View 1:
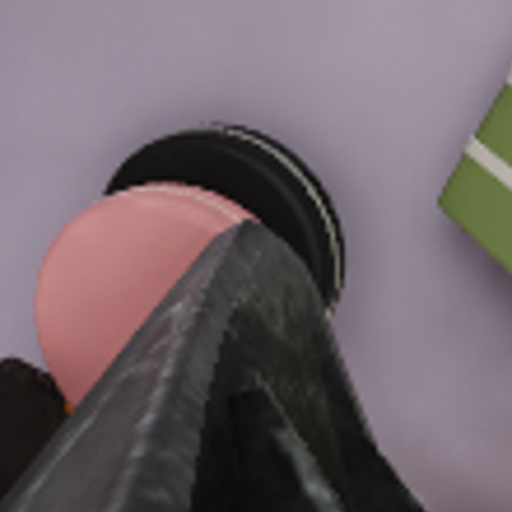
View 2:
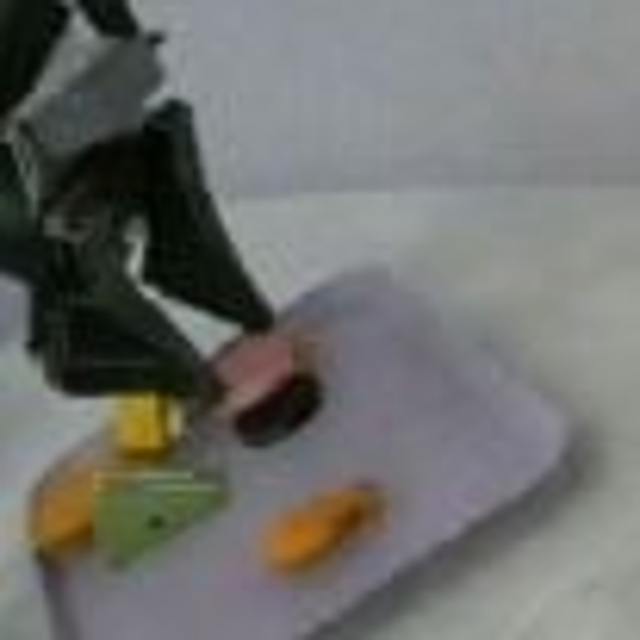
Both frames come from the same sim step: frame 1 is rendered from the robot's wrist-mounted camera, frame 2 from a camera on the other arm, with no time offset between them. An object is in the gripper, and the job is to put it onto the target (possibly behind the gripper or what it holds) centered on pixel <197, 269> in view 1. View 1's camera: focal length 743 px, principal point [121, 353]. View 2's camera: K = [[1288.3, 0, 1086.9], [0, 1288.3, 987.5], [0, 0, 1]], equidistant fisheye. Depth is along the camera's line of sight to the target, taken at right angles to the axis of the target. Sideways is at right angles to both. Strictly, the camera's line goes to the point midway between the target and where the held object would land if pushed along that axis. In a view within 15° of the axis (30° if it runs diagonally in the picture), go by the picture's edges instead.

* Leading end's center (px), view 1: [179, 317]
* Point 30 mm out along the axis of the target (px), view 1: [99, 340]
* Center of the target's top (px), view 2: [273, 400]
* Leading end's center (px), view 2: [252, 381]
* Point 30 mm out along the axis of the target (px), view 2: [248, 350]
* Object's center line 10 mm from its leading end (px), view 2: [242, 366]
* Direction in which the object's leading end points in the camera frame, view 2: [0.05, 0.39, 0.92]
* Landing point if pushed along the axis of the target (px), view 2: [264, 404]
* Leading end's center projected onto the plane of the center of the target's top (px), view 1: [220, 285]
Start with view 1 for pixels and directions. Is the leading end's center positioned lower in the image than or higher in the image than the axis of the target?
Lower
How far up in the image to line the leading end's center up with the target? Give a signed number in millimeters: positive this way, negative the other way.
5
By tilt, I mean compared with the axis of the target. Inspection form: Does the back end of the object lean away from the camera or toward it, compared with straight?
The back end leans 7° toward the camera.
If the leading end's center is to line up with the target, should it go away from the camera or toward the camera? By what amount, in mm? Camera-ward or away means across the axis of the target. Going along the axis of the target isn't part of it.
Away, 2 mm
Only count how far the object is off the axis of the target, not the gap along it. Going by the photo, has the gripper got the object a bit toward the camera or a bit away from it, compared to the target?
A bit toward the camera, 2 mm.
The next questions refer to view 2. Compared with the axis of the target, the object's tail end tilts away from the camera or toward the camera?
Toward
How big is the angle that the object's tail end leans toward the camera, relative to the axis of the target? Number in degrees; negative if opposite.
5
